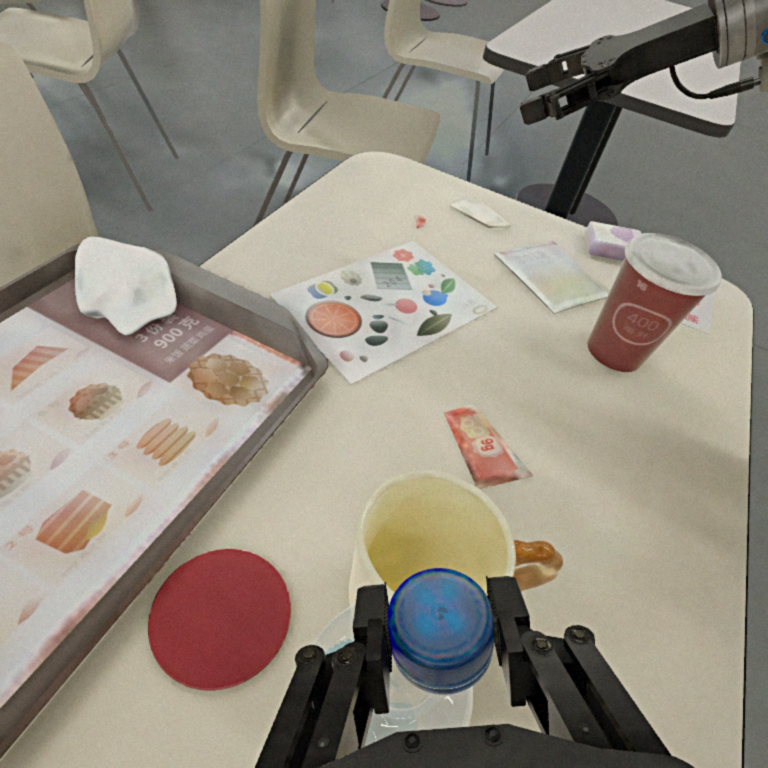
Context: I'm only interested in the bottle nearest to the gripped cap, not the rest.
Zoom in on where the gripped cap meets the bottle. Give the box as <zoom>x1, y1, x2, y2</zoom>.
<zoom>310, 500, 560, 750</zoom>
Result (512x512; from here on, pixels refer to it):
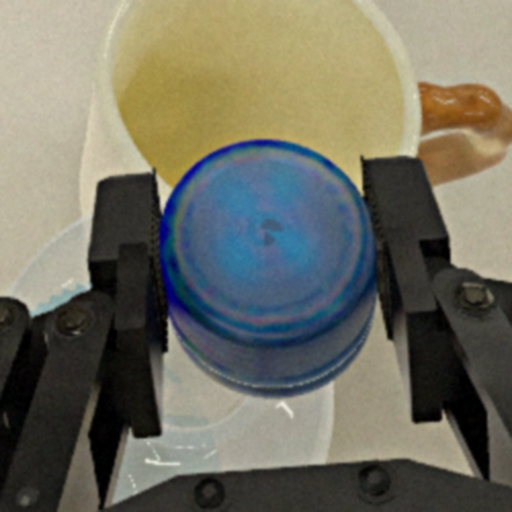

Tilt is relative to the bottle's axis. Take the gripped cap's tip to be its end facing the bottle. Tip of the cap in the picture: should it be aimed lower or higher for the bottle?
higher

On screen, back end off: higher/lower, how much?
Higher, 10°

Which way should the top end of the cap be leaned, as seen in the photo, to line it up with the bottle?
Right

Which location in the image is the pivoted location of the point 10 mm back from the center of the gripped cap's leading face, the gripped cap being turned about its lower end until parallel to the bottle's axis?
x=285, y=267

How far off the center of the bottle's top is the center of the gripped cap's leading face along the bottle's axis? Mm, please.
10.3 mm

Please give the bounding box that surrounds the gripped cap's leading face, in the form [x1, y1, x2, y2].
[165, 193, 375, 400]

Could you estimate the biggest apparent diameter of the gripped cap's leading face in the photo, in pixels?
212 px

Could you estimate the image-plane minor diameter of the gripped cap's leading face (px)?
204 px

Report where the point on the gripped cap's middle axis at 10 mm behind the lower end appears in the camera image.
x=267, y=255

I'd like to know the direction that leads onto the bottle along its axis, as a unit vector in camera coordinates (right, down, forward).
[-0.15, 0.66, 0.74]

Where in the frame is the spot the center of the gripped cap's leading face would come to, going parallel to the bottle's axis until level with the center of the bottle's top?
x=254, y=310

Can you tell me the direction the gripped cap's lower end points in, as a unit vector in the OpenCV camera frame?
[0.10, 0.78, 0.62]

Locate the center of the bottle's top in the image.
x=204, y=308

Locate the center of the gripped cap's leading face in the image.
x=269, y=289

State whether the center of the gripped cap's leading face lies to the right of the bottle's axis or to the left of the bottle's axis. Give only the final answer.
right

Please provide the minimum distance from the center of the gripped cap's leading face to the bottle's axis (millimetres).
8.0 mm
